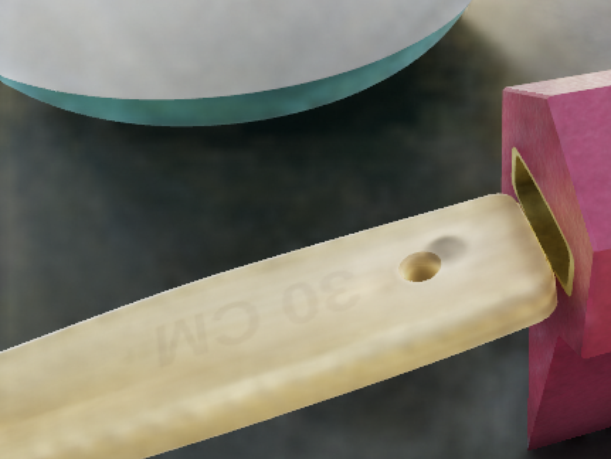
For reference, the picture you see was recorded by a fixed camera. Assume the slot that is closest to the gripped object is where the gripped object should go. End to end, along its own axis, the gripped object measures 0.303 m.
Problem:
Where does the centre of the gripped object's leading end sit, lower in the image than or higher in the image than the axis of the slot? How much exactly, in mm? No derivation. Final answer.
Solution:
4.6 mm lower
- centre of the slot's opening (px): [540, 218]
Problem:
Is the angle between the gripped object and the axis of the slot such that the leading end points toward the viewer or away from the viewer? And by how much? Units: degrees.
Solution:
4 deg toward
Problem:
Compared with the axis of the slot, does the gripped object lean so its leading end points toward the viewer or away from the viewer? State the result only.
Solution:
toward
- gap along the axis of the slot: 1.9 mm
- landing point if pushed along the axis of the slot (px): [548, 245]
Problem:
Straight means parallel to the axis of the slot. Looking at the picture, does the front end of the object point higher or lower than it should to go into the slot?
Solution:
higher
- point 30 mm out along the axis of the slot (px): [360, 257]
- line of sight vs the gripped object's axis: 79 deg
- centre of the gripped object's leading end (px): [537, 247]
